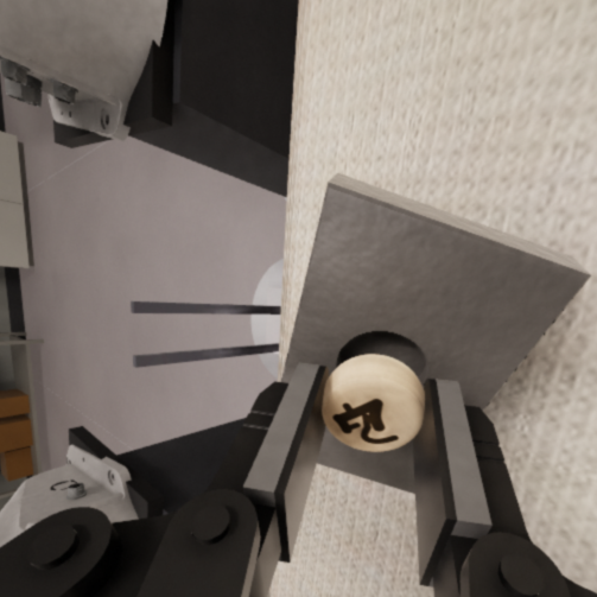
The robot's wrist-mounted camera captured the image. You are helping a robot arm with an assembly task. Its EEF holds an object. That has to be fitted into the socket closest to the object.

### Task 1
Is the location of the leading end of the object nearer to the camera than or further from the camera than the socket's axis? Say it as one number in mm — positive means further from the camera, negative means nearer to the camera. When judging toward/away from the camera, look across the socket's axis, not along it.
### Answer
-2
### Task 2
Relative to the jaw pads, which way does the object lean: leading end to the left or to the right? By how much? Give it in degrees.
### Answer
Left, 1 degree
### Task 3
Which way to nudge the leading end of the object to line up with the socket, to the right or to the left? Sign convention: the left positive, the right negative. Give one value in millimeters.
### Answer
-1
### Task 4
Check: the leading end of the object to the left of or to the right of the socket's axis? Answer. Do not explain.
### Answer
Left
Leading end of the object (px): (374, 389)
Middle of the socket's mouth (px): (381, 370)
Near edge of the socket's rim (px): (385, 331)
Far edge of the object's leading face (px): (370, 422)
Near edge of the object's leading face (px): (378, 351)
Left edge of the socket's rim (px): (336, 365)
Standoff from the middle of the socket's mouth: 12 mm
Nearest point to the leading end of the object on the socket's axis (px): (378, 397)
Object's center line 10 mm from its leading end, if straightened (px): (370, 417)
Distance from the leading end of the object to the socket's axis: 3 mm
